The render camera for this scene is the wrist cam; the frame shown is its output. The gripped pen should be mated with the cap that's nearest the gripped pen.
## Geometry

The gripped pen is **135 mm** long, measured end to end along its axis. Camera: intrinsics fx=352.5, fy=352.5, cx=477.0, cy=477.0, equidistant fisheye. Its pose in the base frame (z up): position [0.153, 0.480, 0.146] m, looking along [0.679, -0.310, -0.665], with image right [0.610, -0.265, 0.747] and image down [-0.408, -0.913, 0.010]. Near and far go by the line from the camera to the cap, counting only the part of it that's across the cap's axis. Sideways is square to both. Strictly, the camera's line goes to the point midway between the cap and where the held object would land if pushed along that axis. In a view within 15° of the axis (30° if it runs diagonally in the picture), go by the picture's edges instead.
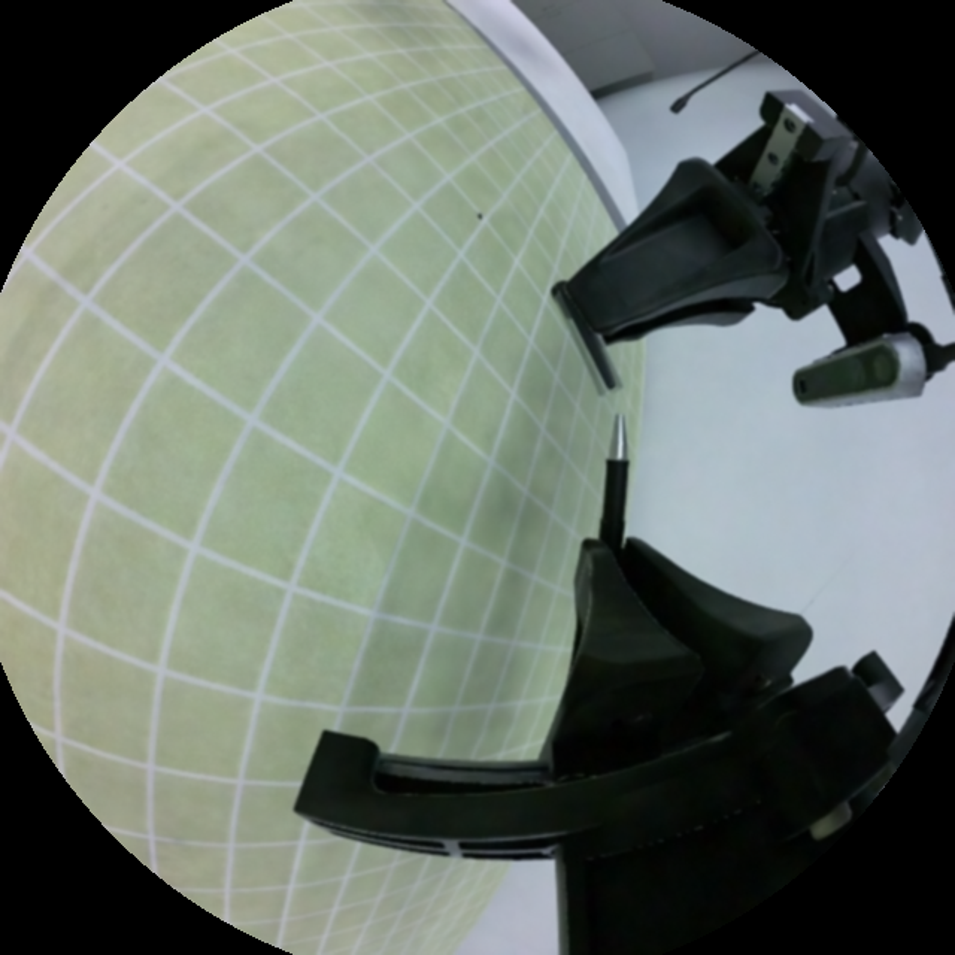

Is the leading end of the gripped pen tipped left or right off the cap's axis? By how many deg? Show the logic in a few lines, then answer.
Leading end at (619, 414)
30 mm back along its center line: (614, 501)
If it were straight, that would be at (649, 496)
The difference has a component of 34.7 px left
At about 2.83 px/mm, that's 34.7 / 2.83 = 12.3 mm
Its back end leans asin(12.3 / 30) = 24° that way, so its leading end points right
Answer: Right, 24°
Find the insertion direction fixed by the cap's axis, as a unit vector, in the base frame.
[0.19, 0.94, -0.30]
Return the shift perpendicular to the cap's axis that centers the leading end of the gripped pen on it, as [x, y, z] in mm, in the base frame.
[0.2, 0.1, 0.4]
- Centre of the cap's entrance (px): (611, 392)
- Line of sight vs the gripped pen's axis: 87°
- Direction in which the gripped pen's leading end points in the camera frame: [0.02, -0.99, -0.14]
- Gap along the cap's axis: 8.0 mm
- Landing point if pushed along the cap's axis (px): (610, 392)
